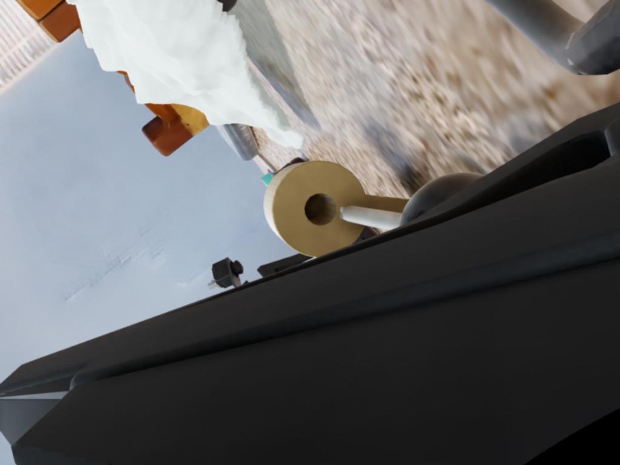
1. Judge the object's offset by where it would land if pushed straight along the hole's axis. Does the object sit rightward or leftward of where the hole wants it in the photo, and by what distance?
Rightward, 6.6 mm

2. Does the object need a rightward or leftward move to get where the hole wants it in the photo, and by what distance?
Leftward, 6.6 mm

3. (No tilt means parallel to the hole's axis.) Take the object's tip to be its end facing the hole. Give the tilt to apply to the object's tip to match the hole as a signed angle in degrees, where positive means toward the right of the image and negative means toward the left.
+6°

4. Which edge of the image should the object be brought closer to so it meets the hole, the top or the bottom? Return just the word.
top

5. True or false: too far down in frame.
True

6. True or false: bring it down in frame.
False
